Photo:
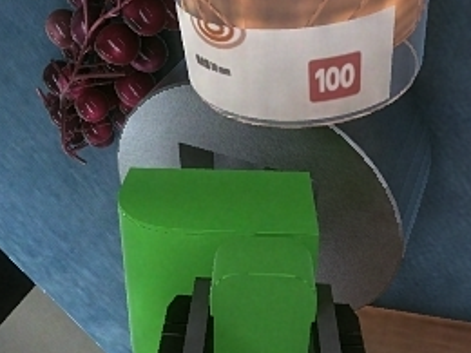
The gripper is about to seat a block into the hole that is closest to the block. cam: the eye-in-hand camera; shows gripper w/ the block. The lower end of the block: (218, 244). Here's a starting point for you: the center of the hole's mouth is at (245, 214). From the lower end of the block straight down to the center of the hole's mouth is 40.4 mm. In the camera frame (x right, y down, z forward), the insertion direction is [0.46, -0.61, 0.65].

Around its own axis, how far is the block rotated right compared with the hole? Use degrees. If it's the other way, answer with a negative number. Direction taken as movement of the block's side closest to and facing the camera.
-2
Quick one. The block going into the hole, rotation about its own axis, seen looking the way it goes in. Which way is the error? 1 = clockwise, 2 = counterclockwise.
2
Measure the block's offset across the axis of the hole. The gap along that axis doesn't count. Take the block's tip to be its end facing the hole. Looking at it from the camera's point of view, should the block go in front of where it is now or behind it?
behind
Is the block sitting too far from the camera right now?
No
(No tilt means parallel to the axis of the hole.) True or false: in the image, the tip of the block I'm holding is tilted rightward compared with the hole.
False
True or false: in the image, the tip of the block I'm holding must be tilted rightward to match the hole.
True
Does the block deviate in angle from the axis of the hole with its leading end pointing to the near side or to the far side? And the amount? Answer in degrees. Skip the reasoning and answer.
22° to the far side
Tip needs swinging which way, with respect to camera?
Toward the camera.
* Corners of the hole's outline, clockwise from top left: (178, 141), (319, 181), (307, 283), (187, 240)
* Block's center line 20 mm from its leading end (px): (214, 278)
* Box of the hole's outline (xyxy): [178, 141, 319, 283]
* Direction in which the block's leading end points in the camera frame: [0.10, -0.46, 0.88]
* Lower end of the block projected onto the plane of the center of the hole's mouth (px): (261, 177)
